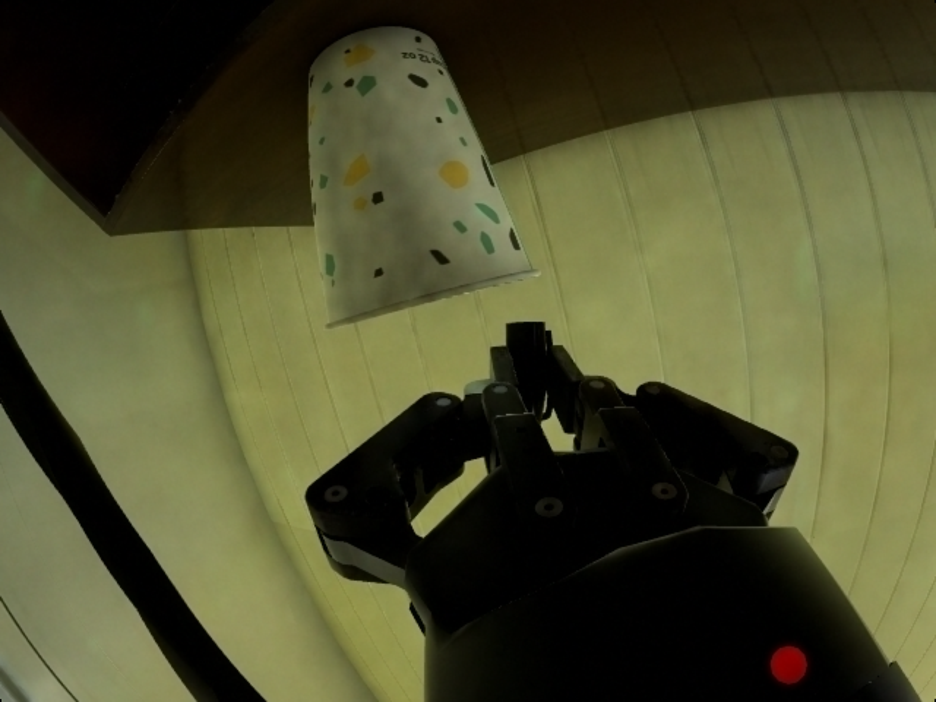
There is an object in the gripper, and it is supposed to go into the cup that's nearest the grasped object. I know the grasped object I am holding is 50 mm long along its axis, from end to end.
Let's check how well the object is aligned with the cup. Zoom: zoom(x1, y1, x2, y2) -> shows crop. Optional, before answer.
zoom(160, 80, 730, 650)
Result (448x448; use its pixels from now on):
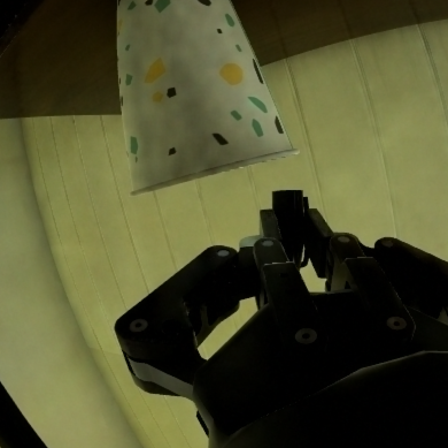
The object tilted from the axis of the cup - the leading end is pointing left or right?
right
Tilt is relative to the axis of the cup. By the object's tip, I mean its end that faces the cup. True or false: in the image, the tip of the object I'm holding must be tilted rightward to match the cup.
False
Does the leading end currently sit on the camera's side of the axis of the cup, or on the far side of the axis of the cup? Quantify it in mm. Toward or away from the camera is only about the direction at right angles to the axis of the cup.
Can't tell exactly from this view: probably between 1.0 mm to the camera's side and 21.0 mm to the far side. A closer look or another angle would help.
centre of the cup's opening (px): [213, 174]
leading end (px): [287, 190]
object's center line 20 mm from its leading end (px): [288, 227]
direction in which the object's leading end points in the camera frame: [-0.04, -0.99, -0.10]
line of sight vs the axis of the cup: 90°
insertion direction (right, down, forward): [-0.24, -0.96, -0.14]
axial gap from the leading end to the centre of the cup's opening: 18.0 mm
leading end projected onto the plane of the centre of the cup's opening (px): [279, 158]
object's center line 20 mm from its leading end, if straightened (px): [295, 225]
